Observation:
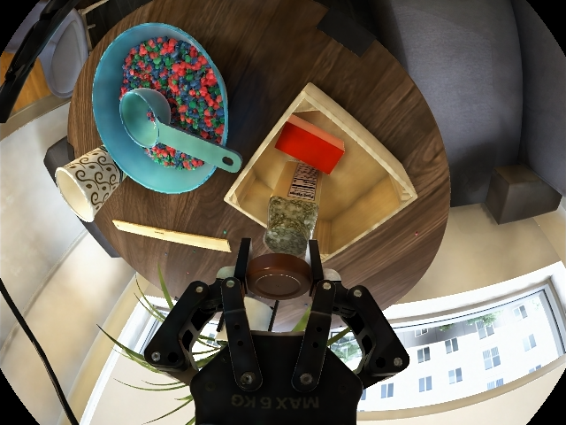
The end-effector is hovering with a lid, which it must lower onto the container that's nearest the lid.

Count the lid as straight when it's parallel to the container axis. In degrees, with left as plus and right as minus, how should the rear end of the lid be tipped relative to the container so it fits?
+10°
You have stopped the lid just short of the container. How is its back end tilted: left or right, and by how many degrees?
Right, 10°
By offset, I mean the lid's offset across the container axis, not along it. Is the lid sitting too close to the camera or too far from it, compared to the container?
Too close
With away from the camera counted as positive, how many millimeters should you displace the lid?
2 mm
